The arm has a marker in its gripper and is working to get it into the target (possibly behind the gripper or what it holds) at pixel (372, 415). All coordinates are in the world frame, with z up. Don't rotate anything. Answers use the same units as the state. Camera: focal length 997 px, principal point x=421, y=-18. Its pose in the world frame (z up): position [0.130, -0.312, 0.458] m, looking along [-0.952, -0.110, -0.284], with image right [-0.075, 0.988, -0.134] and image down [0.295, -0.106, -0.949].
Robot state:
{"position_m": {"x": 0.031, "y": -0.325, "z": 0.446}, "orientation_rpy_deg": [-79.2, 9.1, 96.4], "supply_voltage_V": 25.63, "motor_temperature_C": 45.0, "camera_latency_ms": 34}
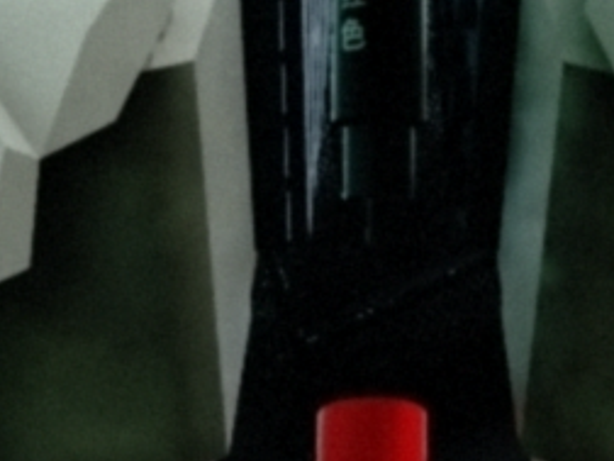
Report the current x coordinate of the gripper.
0.031 m
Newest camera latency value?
34 ms
